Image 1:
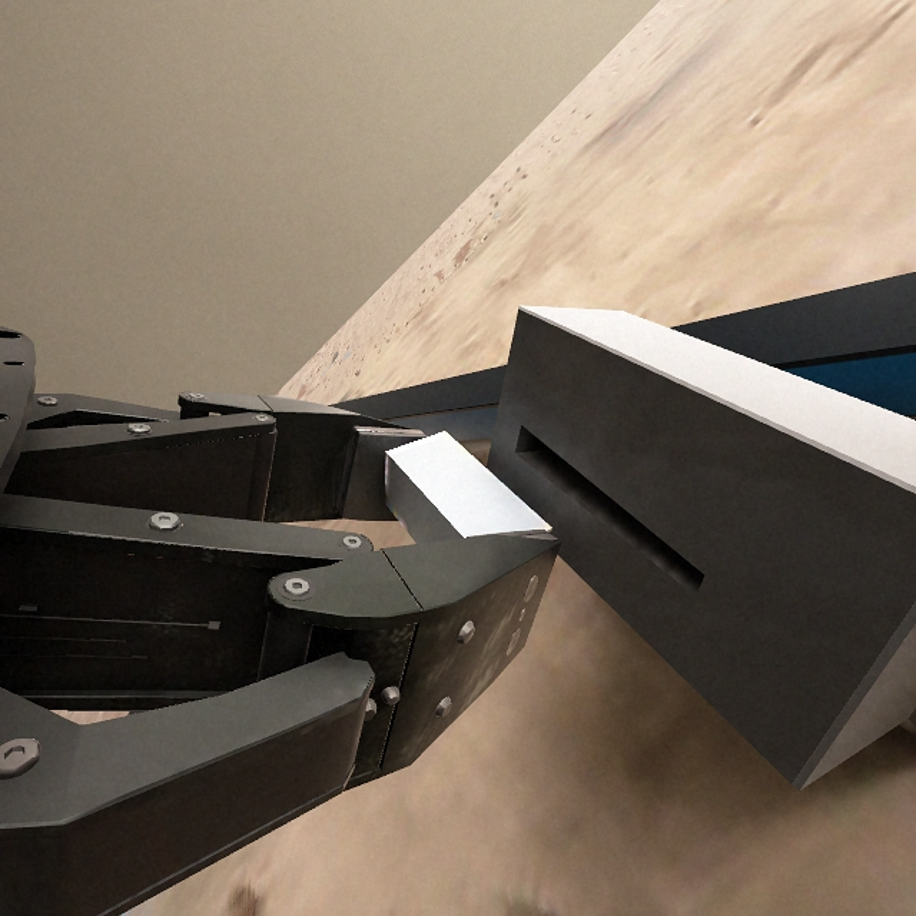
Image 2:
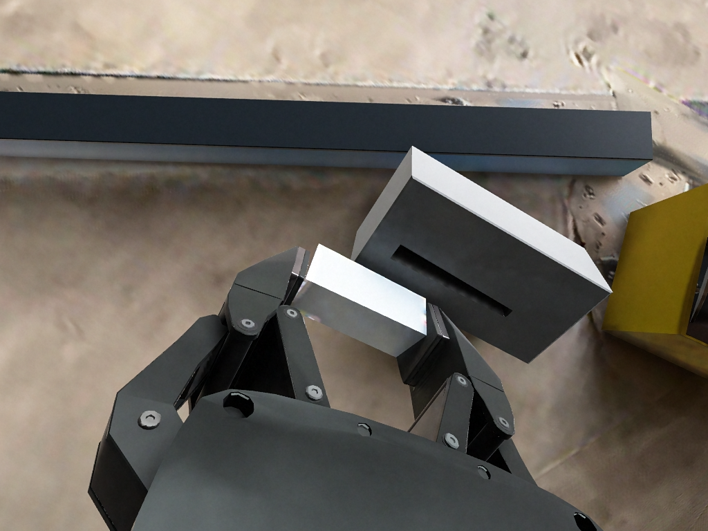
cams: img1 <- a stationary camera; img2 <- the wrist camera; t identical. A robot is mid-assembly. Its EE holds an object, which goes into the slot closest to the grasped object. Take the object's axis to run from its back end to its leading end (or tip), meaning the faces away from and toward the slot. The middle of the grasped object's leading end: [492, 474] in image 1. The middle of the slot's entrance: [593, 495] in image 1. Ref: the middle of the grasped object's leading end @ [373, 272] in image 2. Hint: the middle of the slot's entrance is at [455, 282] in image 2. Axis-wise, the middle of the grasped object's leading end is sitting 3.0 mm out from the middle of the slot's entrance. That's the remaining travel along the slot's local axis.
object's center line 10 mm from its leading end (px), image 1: [456, 485]
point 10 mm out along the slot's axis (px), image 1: [553, 502]
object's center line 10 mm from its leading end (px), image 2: [370, 290]
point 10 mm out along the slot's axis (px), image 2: [457, 297]
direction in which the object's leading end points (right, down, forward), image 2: [0.15, -0.66, 0.73]
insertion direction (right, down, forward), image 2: [0.11, -0.54, 0.83]
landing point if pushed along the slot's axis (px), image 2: [374, 268]
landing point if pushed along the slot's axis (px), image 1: [502, 473]

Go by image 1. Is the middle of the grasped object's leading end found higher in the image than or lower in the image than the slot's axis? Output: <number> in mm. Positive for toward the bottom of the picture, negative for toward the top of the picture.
-7.6

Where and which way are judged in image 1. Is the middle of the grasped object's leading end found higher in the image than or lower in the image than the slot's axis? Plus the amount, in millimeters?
7.6 mm higher

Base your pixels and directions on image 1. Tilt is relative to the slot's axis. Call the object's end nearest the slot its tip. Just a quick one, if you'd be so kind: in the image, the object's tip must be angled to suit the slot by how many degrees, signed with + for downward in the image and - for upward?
+9°

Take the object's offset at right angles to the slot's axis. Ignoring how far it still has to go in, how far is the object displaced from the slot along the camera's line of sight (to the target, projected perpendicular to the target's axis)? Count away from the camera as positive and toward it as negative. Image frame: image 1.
+30.8 mm

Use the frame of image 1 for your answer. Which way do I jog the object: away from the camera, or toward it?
toward

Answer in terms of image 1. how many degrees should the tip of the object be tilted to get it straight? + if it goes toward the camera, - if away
-3°

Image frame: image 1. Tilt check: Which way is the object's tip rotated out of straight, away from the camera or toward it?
The tip is rotated 3° toward the camera.

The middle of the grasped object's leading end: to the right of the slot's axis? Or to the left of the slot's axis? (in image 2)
left

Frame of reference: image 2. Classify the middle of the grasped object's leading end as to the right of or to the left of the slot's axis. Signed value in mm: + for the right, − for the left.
-30.9
